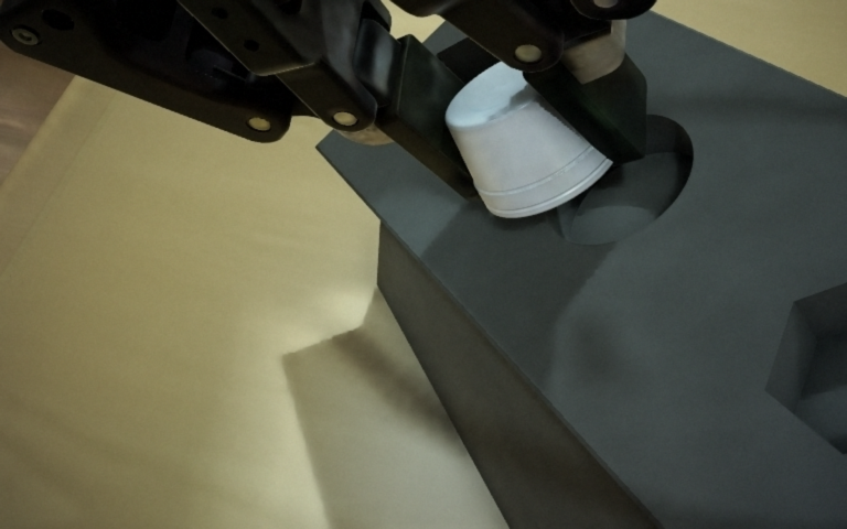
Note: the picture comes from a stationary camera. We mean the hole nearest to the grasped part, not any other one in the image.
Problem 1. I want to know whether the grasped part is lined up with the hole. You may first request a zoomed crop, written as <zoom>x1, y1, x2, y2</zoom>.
<zoom>370, 0, 740, 370</zoom>
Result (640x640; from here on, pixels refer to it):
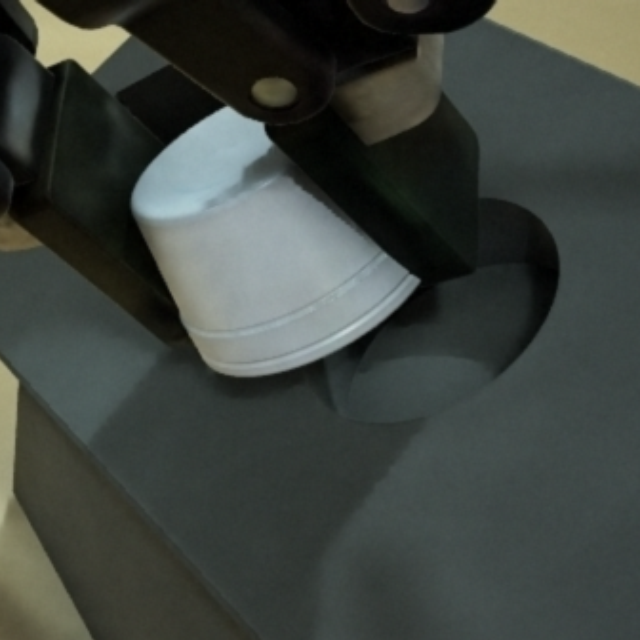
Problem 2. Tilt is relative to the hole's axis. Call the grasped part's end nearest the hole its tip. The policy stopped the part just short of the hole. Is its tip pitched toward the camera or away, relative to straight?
Its tip is pitched toward the camera.
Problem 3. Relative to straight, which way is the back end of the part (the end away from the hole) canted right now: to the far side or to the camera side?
Far side
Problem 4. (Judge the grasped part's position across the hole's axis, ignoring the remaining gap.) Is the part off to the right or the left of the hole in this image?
The left
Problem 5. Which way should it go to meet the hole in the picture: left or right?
Right
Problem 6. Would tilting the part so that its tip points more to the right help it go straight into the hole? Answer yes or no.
yes
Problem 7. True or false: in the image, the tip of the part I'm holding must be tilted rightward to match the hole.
True
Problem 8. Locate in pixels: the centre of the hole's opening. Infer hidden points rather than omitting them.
[424, 306]
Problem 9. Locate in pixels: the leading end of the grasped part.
[315, 295]
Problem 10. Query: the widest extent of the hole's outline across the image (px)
287 px
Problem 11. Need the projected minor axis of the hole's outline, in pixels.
188 px
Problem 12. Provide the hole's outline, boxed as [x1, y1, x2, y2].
[299, 197, 558, 422]
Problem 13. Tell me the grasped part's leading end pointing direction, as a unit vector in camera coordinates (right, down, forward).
[0.49, 0.74, 0.45]
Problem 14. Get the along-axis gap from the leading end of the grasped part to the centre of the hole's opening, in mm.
10 mm
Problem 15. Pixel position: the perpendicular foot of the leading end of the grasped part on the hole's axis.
[390, 258]
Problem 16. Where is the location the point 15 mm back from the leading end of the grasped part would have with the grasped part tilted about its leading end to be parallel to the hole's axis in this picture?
[257, 221]
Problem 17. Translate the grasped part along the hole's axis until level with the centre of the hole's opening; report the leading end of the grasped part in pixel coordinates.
[351, 342]
